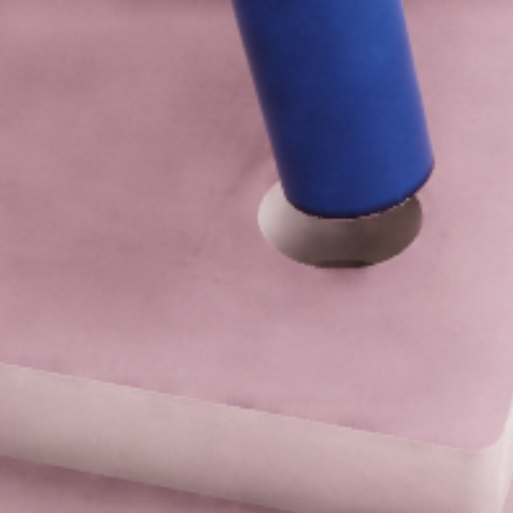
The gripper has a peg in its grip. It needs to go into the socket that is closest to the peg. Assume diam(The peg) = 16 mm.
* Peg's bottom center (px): [359, 175]
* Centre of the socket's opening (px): [340, 214]
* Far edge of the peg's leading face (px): [359, 131]
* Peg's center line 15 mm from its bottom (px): [328, 49]
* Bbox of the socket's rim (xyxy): [259, 164, 421, 267]
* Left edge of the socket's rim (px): [259, 214]
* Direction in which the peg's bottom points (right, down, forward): [0.16, 0.70, 0.70]
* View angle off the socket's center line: 51°
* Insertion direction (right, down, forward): [-0.03, 0.67, 0.74]
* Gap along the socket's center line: 8 mm
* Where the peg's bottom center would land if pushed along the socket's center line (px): [359, 234]
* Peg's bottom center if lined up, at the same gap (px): [339, 156]
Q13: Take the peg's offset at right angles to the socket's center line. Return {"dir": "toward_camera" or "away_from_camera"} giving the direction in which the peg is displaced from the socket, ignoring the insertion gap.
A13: {"dir": "toward_camera"}
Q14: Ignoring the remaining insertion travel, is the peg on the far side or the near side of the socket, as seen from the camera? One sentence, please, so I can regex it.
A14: It is on the near side.
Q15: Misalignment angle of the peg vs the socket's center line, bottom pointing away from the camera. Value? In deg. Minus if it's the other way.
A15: -4
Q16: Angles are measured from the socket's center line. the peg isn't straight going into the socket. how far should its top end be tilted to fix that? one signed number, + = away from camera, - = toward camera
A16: -4°
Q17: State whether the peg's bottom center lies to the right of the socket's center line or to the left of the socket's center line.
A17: Right
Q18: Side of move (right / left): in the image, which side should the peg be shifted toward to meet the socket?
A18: Left
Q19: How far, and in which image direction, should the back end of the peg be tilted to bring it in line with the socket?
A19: 11° to the right
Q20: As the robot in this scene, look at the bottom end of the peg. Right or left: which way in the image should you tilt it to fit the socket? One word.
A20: left
